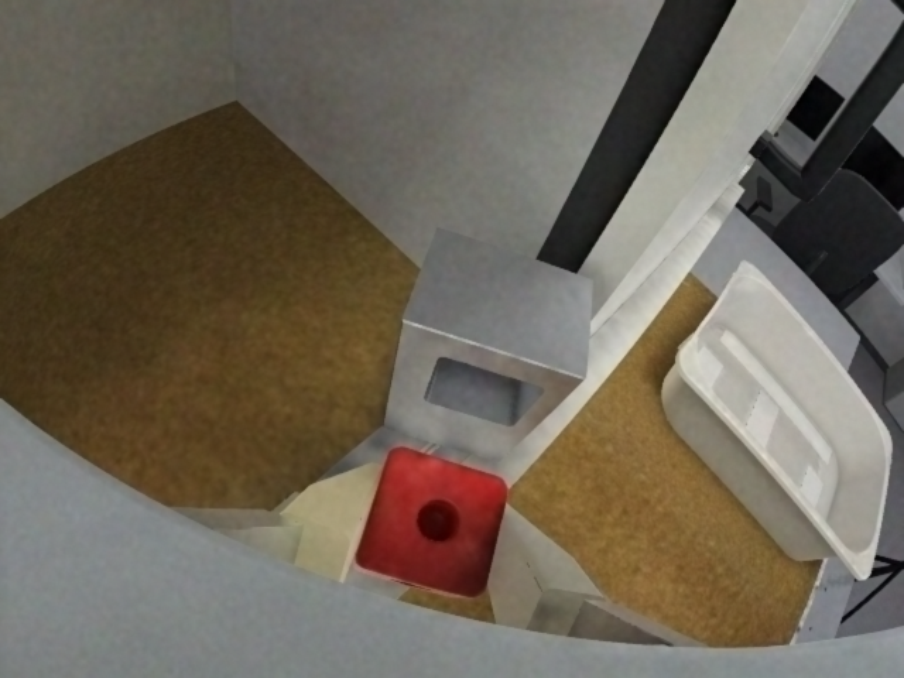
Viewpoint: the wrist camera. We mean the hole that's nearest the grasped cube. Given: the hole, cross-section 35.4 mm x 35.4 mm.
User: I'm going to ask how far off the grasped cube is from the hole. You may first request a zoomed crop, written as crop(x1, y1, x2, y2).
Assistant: crop(280, 230, 650, 600)
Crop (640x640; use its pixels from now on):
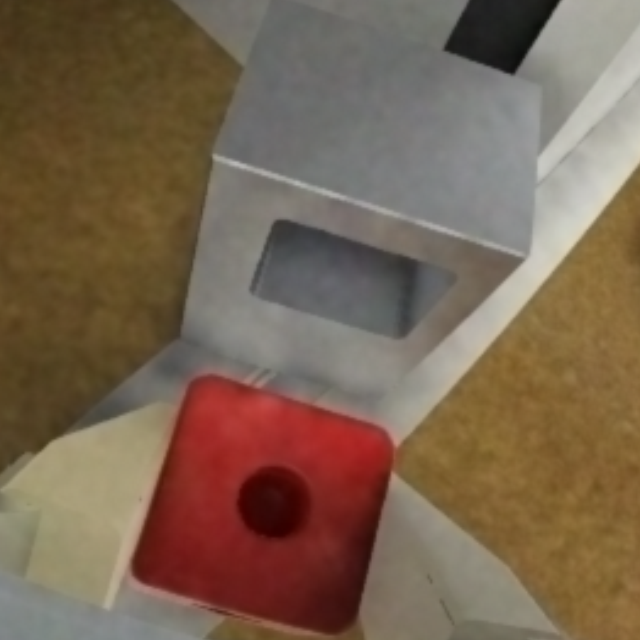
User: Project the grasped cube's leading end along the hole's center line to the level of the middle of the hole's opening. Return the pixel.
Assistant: (318, 269)
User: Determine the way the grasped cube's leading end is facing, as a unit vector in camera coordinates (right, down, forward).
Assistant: [0.24, -0.80, 0.55]
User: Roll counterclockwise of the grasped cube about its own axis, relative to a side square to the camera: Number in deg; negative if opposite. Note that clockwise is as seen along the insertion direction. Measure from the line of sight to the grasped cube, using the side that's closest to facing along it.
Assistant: -8
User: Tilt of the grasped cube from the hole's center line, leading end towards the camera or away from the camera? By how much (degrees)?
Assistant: Away, 1 deg
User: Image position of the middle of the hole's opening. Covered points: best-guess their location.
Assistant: (346, 285)
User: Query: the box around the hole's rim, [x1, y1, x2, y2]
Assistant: [247, 215, 463, 341]
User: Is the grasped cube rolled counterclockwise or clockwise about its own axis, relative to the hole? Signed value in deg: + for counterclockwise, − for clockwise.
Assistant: -2
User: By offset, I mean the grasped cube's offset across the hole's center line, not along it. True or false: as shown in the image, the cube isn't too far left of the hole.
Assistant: False
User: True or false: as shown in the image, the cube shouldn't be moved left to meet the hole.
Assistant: True
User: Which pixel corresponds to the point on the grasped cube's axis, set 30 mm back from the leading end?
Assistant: (233, 586)
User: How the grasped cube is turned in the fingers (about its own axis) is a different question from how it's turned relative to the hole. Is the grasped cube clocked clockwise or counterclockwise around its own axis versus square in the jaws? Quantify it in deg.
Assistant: Clockwise, 3 deg
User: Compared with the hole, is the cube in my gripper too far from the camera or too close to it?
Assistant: It's too close to the camera.
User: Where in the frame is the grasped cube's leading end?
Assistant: (278, 423)
